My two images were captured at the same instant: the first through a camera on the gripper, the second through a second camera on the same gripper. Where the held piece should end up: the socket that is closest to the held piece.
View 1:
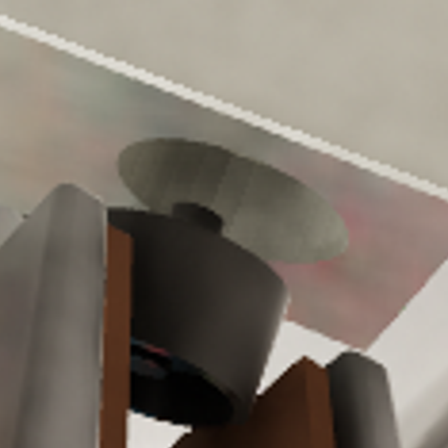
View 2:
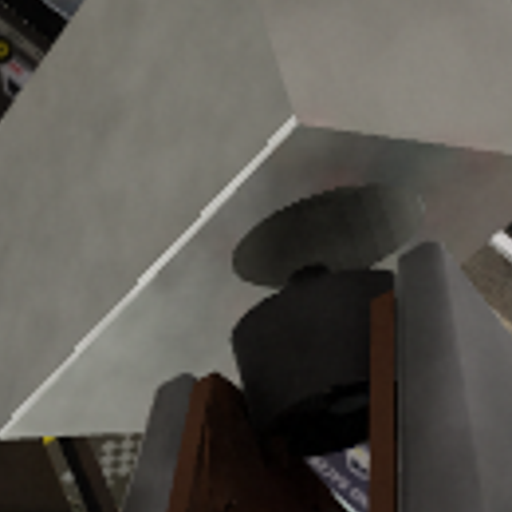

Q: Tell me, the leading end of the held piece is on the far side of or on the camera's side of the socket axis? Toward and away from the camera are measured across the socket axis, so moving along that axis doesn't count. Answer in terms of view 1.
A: camera's side

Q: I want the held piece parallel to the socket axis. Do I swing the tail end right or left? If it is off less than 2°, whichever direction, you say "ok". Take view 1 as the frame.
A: ok

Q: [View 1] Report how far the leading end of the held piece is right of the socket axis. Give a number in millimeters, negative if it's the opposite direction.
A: -1.8

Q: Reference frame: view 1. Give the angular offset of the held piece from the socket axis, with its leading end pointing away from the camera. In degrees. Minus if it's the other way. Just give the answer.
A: 0
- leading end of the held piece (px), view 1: (197, 216)
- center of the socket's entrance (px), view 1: (230, 203)
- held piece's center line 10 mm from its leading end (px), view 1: (151, 340)
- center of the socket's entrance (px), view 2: (329, 238)
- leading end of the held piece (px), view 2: (309, 275)
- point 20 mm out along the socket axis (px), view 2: (399, 457)
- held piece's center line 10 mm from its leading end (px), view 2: (342, 382)
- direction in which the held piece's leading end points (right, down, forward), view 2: [-0.29, -0.80, 0.53]
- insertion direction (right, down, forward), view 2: [-0.29, -0.81, 0.51]
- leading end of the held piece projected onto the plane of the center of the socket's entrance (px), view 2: (301, 248)
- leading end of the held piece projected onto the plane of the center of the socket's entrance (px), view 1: (210, 183)
